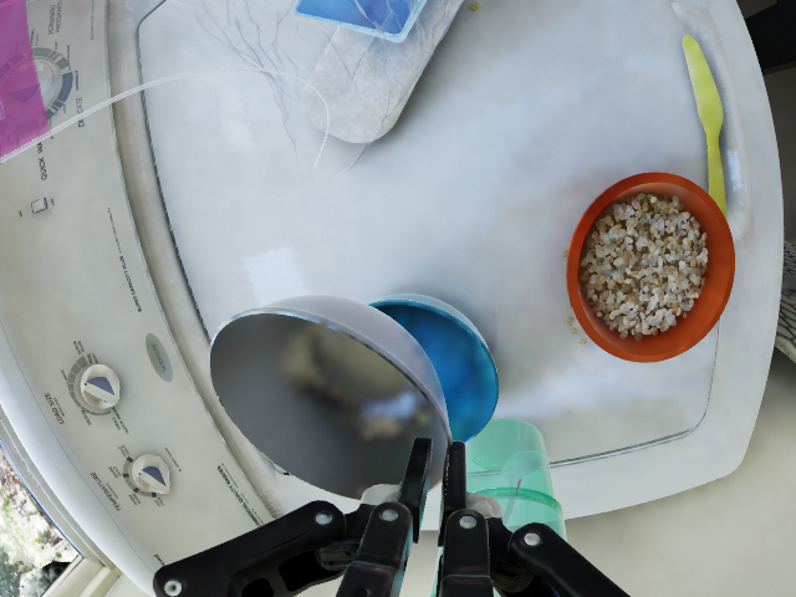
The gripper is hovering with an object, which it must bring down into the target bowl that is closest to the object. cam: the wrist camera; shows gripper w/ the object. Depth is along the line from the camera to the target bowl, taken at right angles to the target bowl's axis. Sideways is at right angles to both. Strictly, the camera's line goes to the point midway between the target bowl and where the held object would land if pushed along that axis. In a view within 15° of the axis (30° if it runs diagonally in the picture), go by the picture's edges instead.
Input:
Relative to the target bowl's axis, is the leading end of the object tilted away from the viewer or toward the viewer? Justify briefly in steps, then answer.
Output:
If it were straight, the object would be seen about 35° from end-on
It's seen about 44° from end-on
Its back end leans 44 - 35 = 9° away from the viewer, so its leading end points toward the viewer
Answer: Toward

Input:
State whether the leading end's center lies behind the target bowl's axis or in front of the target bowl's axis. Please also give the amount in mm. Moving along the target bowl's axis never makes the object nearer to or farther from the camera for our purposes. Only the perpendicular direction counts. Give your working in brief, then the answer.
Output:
Leading end at (356, 360), target bowl at (405, 387)
Gap along the axis ≈ 17.3 mm
Pushed straight in, it lands at (366, 346)
Its miss has a component of 19.0 px toward the viewer
Scale that way ≈ 1.41 px/mm
Offset = 19.0 / 1.41 = 13.5 mm
Answer: In front, 13.5 mm

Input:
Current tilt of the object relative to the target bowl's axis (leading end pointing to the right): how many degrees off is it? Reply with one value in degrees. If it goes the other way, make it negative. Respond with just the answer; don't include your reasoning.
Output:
0

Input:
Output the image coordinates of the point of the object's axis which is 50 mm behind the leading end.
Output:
(315, 425)

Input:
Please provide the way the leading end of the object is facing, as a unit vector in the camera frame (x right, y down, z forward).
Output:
[0.28, -0.45, 0.85]

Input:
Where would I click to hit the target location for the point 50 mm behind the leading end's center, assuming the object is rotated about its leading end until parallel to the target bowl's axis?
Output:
(319, 415)
